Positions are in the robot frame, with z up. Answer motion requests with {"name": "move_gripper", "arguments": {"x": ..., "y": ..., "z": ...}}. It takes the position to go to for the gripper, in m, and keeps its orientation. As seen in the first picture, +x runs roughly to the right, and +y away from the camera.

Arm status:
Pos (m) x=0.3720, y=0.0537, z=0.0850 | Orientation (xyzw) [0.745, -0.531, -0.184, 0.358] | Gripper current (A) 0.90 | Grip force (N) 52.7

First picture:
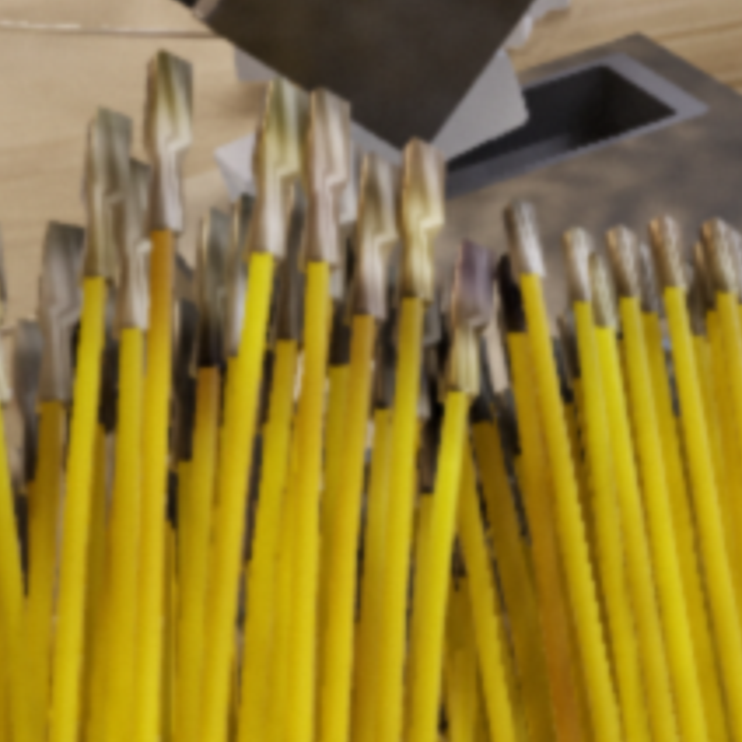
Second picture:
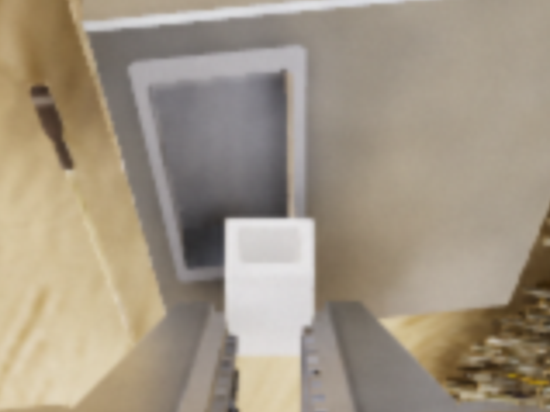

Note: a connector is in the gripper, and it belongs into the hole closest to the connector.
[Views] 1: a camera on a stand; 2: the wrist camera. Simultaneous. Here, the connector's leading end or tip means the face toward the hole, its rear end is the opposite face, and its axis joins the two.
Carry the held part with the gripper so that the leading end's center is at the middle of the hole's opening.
{"name": "move_gripper", "arguments": {"x": 0.3832, "y": 0.0623, "z": 0.0824}}

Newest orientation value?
[0.745, -0.531, -0.184, 0.358]

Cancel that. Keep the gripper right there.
{"name": "move_gripper", "arguments": {"x": 0.3720, "y": 0.0537, "z": 0.0850}}
